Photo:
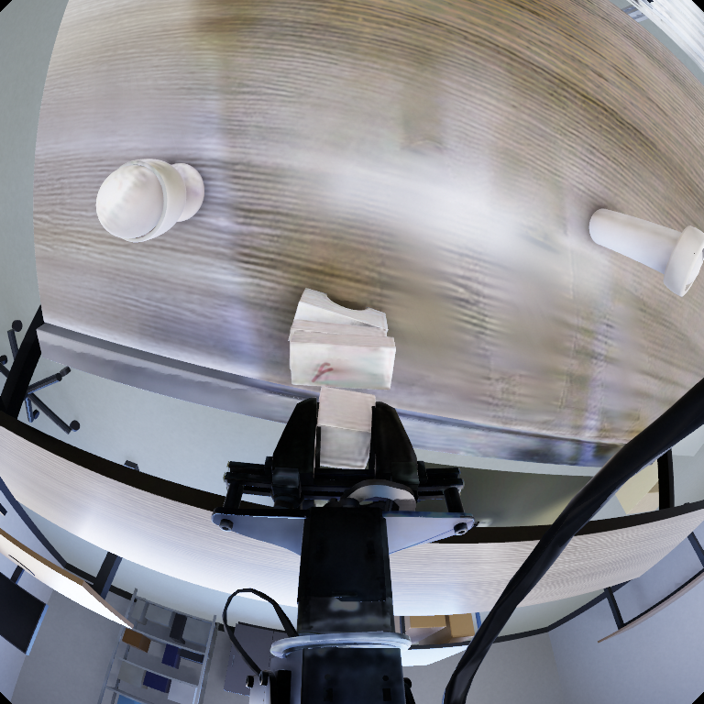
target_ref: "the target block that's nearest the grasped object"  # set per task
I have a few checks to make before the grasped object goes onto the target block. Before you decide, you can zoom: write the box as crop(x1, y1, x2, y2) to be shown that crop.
crop(230, 310, 450, 530)
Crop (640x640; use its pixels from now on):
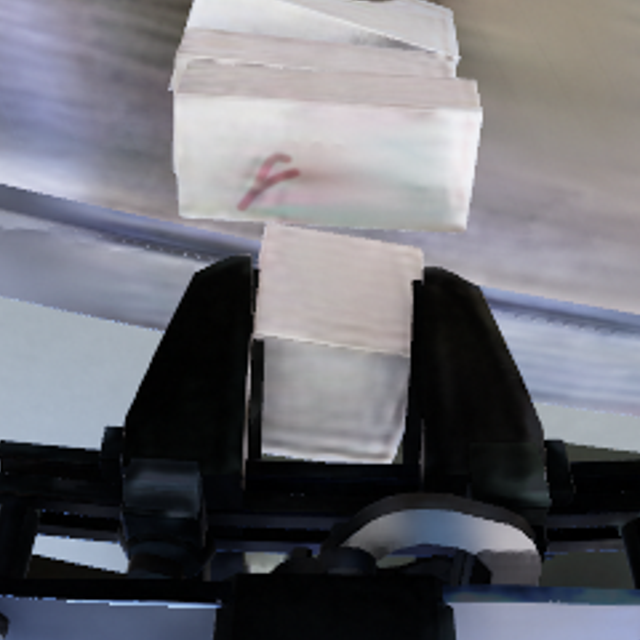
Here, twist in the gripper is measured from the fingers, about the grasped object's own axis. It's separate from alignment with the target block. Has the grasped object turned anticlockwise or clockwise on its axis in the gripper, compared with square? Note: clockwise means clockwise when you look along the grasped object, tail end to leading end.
clockwise
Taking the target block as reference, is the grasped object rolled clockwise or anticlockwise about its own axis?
clockwise
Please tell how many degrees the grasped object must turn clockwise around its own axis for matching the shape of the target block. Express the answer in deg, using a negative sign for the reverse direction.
-9
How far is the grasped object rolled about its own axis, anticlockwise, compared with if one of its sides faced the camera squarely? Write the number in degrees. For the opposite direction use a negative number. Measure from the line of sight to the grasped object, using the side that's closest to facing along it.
-10
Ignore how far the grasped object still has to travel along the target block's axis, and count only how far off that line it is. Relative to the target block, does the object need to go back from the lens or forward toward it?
Forward toward the lens, 13.0 mm.
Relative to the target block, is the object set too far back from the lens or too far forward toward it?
Too far back from the lens, 13.0 mm.
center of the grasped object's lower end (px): [329, 292]
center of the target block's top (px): [324, 168]
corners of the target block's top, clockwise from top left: [172, 94], [483, 112], [466, 236], [178, 218]
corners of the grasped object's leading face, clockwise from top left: [265, 220], [422, 246], [386, 356], [242, 334]
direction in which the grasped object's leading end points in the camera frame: [-0.01, -0.51, 0.86]
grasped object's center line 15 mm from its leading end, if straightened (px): [325, 346]
